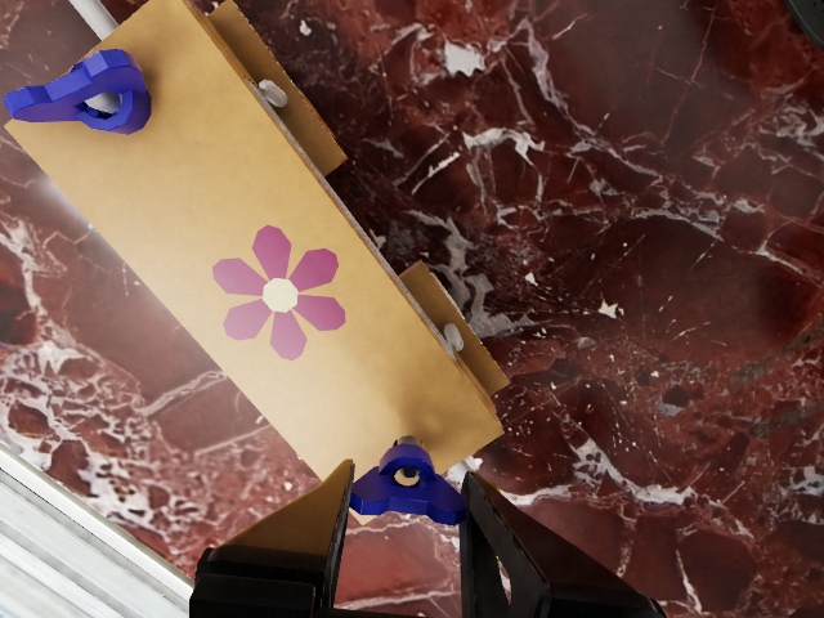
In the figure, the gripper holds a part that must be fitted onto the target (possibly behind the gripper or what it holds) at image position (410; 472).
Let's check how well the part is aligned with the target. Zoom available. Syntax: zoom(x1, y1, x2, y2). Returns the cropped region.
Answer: zoom(330, 410, 460, 540)
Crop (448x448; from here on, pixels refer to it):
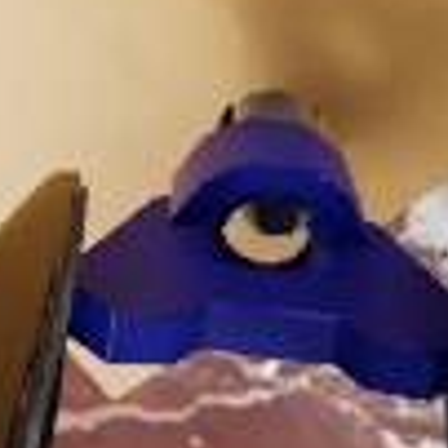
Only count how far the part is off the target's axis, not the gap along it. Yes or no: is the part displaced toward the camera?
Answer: Yes
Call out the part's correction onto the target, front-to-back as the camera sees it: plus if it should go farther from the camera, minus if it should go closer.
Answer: +2.7 mm
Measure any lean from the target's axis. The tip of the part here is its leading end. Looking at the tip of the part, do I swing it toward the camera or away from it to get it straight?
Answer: Toward
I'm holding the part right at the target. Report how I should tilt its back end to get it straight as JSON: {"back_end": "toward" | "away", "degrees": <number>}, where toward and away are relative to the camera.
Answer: {"back_end": "away", "degrees": 9}
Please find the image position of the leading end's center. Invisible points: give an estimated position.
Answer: (262, 208)
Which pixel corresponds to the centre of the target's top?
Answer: (277, 218)
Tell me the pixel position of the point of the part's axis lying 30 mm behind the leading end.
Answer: (271, 348)
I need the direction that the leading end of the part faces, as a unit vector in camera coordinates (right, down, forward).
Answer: [-0.04, -0.09, 0.99]
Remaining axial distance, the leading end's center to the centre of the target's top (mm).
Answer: 2.0 mm
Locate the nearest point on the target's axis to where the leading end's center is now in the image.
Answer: (277, 228)
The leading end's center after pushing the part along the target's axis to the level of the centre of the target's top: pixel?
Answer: (262, 197)
